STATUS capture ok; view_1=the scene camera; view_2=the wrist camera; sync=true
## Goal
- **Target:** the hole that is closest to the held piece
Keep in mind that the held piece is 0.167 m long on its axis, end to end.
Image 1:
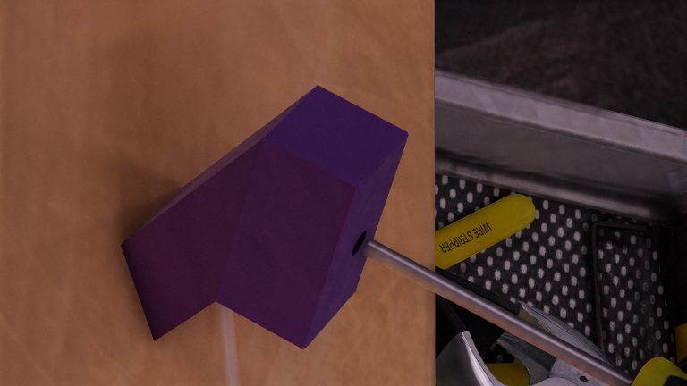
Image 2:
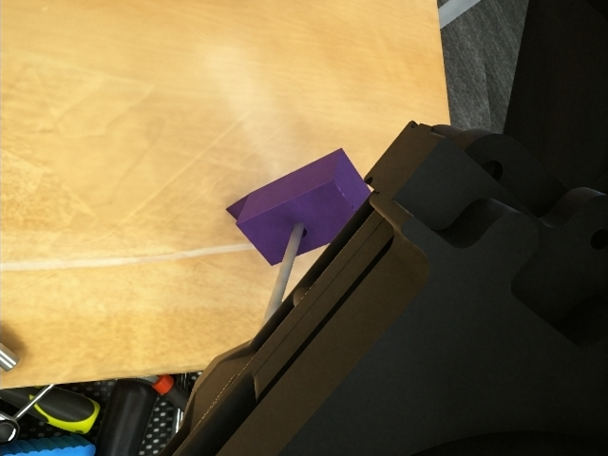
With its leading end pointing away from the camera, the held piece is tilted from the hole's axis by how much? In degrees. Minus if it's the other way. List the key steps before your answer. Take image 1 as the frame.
Leading end at [364, 245]
50 mm back along its center line: [534, 334]
If it were straight, that would be at [534, 336]
The difference has a component of 0.6 px closer to the camera
At about 0.49 px/mm, that's 0.6 / 0.49 = 1.2 mm
Its tail end leans asin(1.2 / 50) = 1° that way, so its leading end points farther from the camera
=> +1

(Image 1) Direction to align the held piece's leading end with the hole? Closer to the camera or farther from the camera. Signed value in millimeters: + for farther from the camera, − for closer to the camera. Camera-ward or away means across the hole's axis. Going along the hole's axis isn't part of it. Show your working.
Image 1: leading end at [364, 245], hole at [359, 243]
Image 2: leading end at [299, 224], hole at [299, 231]
Let g be the gap along the axis, d the offset away from image 1's camera, and s the offset downward in image 1
s ≈ -0.2 mm
In image 1 it looks 1.6 mm out along the axis: 0.98 g + 0.2 d = 1.6
In image 2 it looks -3.2 mm out along the axis: 0.65 g + 0.75 d + 0.11 s = -3.2
Solving: g = 3.0 mm, d = -6.9 mm
=> +6.9

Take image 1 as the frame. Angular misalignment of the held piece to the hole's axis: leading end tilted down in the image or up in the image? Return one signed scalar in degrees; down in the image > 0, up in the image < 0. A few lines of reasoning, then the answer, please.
Leading end at [364, 245]
50 mm back along its center line: [534, 334]
If it were straight, that would be at [534, 336]
The difference has a component of 1.7 px up in the image
At about 3.92 px/mm, that's 1.7 / 3.92 = 0.4 mm
Its tail end leans asin(0.4 / 50) = 0° that way
=> 0

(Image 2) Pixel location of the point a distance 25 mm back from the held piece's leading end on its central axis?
[288, 260]

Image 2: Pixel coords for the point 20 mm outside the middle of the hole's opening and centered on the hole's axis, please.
[290, 259]

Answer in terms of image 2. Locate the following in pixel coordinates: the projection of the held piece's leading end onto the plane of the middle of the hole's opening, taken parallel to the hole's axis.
[301, 220]

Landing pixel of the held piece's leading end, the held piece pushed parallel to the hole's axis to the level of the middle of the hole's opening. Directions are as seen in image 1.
[354, 239]

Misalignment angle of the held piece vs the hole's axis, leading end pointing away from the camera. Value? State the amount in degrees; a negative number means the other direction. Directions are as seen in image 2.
+1
